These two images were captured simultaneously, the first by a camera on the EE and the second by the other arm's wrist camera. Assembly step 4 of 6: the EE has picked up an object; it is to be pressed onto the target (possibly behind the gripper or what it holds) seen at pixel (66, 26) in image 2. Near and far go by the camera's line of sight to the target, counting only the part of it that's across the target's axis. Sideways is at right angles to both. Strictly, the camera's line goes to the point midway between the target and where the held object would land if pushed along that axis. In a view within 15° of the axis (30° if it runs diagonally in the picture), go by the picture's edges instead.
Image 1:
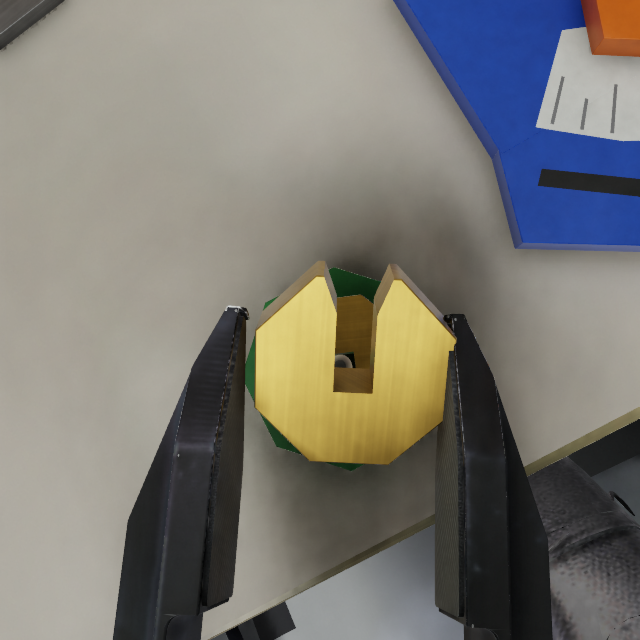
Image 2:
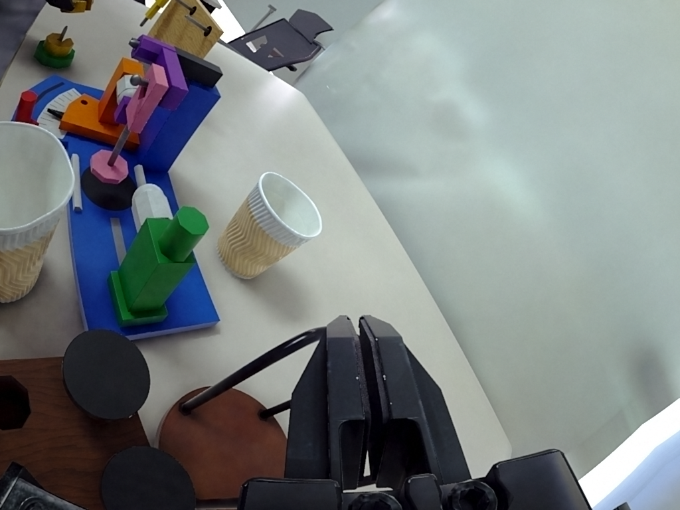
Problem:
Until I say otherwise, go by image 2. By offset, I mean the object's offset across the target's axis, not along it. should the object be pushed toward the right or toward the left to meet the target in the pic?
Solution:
toward the left
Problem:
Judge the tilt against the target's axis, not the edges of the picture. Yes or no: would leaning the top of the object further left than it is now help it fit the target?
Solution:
no
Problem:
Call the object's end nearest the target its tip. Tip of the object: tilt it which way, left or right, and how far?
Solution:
19.4° to the left
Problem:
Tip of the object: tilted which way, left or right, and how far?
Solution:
19.4° to the right
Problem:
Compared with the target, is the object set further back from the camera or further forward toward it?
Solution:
Further forward
